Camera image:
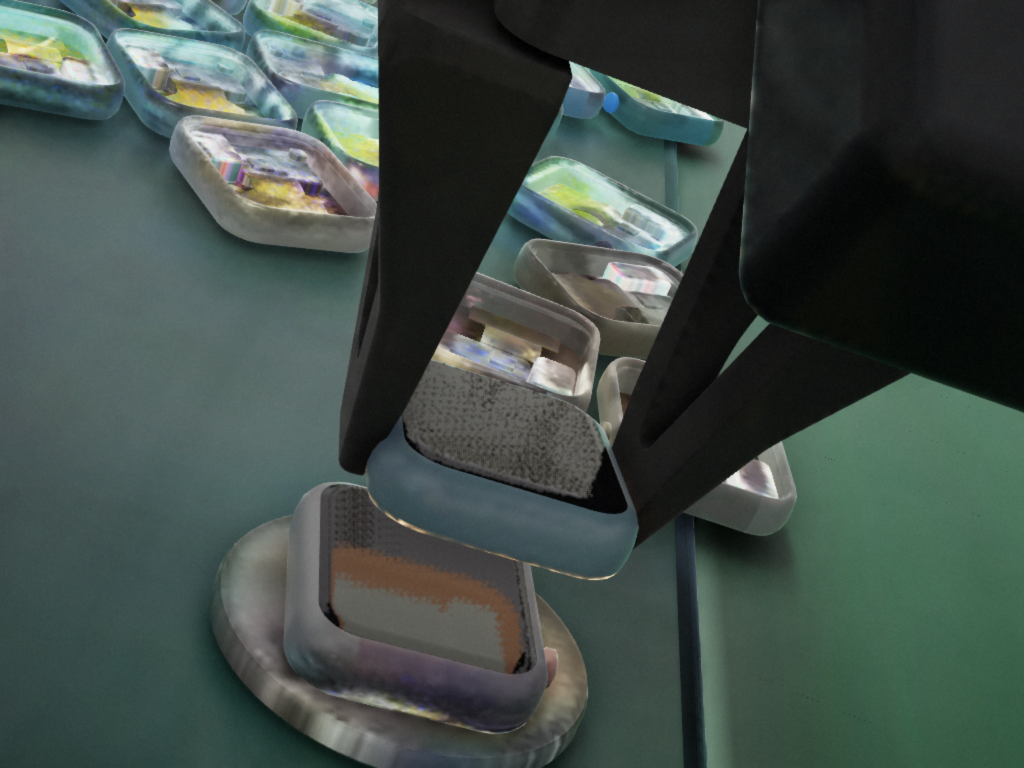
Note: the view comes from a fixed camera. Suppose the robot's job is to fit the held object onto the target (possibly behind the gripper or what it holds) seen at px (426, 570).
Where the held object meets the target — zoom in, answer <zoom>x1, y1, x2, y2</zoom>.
<zoom>130, 238, 660, 768</zoom>
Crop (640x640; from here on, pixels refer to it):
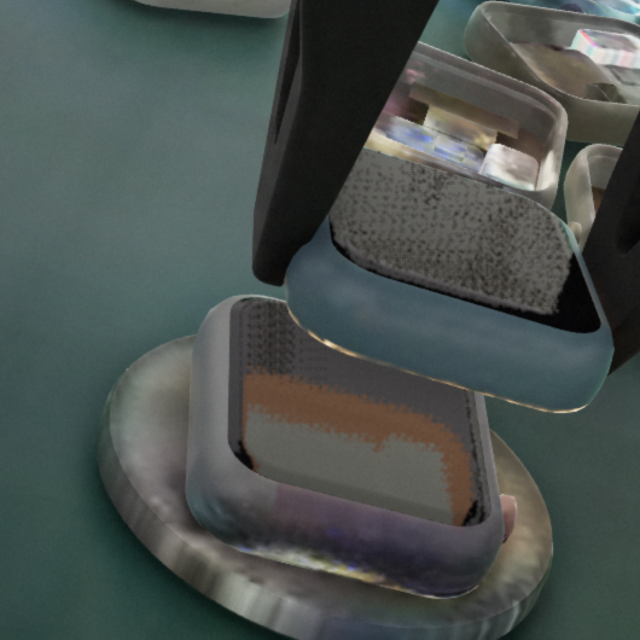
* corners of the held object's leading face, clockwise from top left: [272, 183], [546, 266], [603, 431], [284, 339]
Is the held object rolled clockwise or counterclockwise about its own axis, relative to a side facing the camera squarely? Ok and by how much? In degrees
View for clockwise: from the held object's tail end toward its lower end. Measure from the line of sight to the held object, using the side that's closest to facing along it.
counterclockwise, 14 degrees
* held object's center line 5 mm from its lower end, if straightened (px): [442, 264]
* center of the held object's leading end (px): [427, 299]
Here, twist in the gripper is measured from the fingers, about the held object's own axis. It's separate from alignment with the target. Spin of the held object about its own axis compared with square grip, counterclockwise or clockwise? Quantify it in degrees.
clockwise, 1 degree
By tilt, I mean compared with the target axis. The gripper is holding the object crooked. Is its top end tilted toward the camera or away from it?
away
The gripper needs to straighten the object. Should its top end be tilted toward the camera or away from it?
toward
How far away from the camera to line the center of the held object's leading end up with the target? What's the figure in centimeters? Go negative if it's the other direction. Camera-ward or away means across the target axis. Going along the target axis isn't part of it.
-0.16
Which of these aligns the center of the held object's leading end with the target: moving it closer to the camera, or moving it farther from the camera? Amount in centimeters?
closer, 0.16 cm
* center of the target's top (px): [358, 401]
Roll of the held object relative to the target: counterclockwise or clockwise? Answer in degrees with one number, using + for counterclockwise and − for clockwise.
-1
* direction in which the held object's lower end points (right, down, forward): [-0.35, 0.88, 0.32]
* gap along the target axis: 1.53 cm
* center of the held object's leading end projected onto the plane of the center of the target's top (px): [383, 405]
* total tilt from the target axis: 6 degrees
